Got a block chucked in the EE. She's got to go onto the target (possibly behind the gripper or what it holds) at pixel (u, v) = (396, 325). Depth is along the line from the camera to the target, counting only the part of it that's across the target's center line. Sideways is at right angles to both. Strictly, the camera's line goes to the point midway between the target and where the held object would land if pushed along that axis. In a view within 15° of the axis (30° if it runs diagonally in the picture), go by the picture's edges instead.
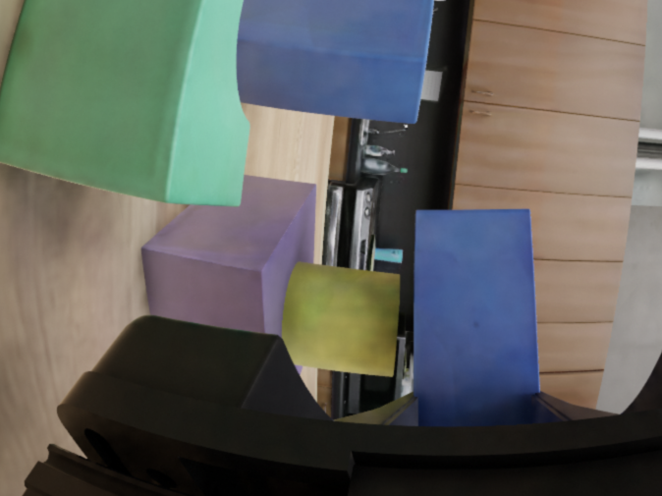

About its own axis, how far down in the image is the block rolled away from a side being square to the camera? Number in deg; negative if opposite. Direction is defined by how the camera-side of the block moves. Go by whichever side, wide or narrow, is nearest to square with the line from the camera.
-2

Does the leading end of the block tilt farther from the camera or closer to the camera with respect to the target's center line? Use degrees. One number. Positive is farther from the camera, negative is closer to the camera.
9

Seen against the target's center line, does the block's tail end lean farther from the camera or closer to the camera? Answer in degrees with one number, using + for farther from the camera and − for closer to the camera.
-9

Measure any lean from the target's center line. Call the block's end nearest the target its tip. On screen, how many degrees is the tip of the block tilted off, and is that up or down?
3°, down

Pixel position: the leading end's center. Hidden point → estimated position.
[424, 333]

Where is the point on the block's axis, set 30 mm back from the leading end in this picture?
[506, 332]

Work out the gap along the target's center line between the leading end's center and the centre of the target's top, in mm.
10.2 mm

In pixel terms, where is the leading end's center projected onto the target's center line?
[425, 327]

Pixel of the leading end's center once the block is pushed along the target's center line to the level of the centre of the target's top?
[396, 330]
